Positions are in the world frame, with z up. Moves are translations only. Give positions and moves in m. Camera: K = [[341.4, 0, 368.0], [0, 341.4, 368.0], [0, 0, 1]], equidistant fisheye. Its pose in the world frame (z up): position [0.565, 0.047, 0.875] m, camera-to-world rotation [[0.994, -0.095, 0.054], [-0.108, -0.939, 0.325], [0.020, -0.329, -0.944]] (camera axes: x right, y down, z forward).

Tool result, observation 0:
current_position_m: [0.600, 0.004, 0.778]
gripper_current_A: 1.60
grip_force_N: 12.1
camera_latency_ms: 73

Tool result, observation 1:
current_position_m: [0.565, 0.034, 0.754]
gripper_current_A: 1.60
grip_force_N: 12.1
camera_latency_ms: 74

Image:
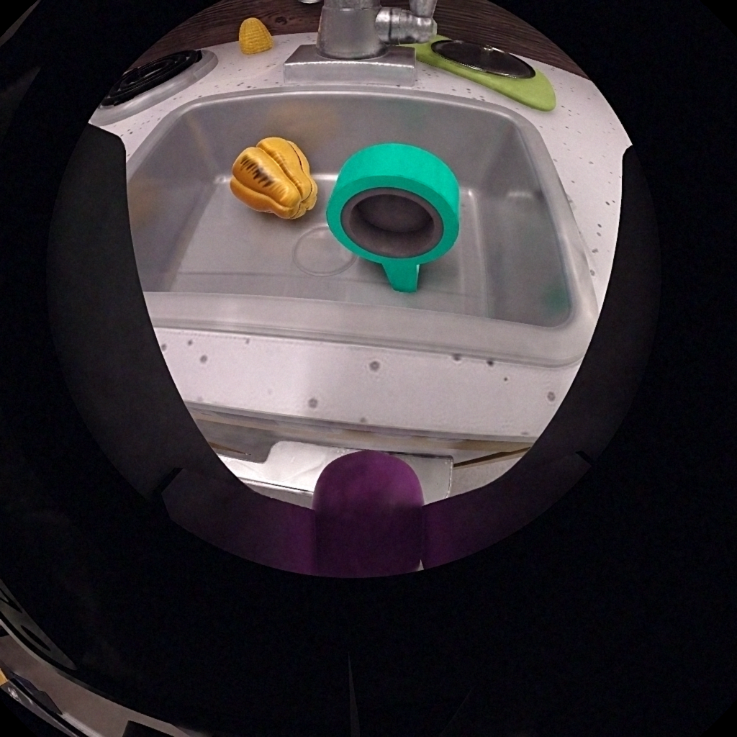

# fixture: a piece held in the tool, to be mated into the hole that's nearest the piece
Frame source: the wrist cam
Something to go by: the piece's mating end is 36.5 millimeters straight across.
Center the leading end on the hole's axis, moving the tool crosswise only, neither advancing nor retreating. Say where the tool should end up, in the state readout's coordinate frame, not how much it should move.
[0.559, 0.036, 0.756]
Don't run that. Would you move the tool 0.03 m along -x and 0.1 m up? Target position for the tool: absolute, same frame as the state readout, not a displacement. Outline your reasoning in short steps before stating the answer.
Now at [0.565, 0.034, 0.754]
Move by [-0.030, 0.000, 0.100]
x: 0.565 - 0.030 = 0.535
y: 0.034 + 0.000 = 0.034
z: 0.754 + 0.100 = 0.854
Answer: [0.535, 0.034, 0.854]
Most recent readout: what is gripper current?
1.60 A
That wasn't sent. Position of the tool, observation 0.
[0.600, 0.004, 0.778]
